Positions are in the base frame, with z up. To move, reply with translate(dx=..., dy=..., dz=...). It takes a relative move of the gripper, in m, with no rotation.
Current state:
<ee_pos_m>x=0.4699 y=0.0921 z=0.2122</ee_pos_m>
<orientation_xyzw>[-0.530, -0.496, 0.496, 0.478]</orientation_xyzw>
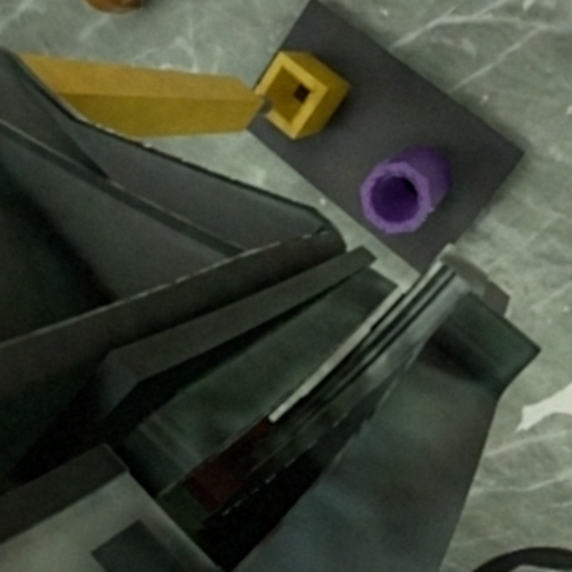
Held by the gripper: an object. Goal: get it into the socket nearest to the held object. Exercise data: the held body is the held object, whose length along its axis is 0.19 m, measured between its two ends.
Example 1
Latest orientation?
[-0.530, -0.496, 0.496, 0.478]
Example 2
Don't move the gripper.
translate(dx=0.0000, dy=0.0000, dz=0.0000)
